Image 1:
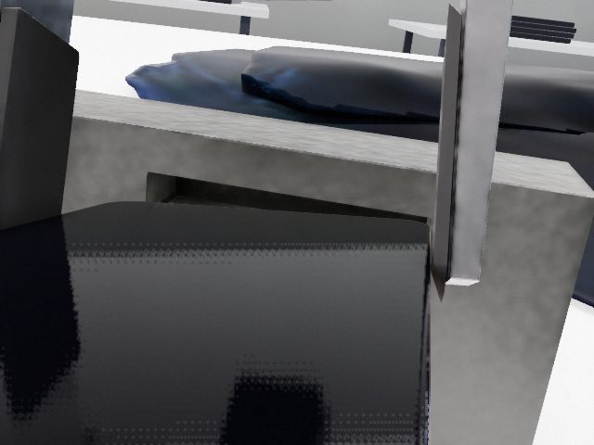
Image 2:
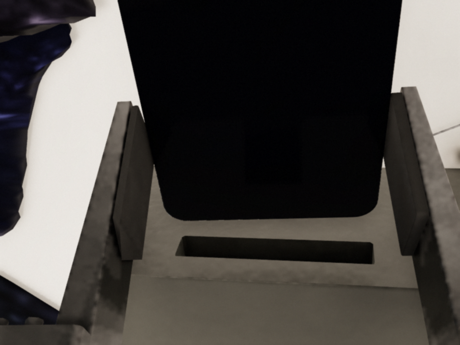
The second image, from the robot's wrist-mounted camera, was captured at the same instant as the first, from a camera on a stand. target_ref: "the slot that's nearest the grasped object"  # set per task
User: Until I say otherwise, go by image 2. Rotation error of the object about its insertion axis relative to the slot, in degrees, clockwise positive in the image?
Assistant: -6

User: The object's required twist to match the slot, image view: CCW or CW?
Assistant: CW

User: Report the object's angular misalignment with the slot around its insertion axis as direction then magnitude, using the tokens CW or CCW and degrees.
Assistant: CCW 6

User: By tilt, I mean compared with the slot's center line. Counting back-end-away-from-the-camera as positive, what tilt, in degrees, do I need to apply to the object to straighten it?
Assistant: 9 degrees

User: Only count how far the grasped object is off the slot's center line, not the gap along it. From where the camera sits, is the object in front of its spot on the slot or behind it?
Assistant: in front

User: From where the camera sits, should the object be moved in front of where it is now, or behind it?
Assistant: behind
